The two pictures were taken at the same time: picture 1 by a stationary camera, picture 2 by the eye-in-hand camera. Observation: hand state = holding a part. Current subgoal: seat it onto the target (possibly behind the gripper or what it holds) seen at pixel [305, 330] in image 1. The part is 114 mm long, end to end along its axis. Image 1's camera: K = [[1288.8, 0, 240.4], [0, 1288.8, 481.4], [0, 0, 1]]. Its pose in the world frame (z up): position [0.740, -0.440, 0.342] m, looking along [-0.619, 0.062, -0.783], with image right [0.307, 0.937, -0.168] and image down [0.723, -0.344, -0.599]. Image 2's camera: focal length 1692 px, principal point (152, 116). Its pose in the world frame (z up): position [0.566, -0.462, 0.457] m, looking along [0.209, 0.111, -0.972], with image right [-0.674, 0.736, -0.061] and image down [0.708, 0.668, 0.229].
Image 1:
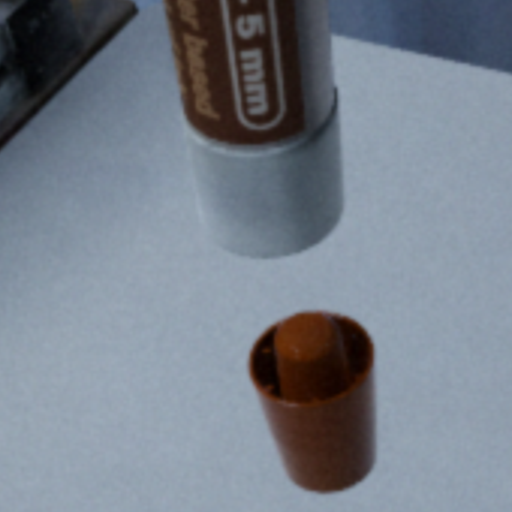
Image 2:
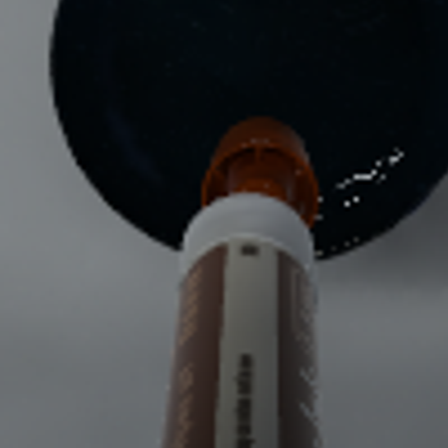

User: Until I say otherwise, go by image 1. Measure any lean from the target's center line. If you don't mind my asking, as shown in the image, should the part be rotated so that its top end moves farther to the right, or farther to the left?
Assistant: Its top end should move 3° farther to the left.
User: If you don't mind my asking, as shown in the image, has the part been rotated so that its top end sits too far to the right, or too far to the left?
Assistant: Its top end sits 3° too far to the right.
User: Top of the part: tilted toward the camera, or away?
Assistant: Toward
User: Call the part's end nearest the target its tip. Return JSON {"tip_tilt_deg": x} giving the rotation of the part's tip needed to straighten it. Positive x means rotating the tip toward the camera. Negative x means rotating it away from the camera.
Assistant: {"tip_tilt_deg": 2}
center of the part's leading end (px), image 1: (272, 207)
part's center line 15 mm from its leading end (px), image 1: (259, 109)
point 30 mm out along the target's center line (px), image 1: (273, 156)
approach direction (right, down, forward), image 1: [0.17, 0.60, 0.78]
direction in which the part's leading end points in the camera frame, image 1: [0.11, 0.58, 0.81]
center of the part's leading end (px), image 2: (248, 254)
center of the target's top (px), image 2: (260, 209)
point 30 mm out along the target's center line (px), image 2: (260, 273)
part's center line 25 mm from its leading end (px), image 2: (246, 330)
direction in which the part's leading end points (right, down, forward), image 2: [0.06, -0.29, 0.95]
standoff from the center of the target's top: 23.3 mm
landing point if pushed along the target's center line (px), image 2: (249, 206)
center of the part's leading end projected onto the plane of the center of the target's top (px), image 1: (297, 337)
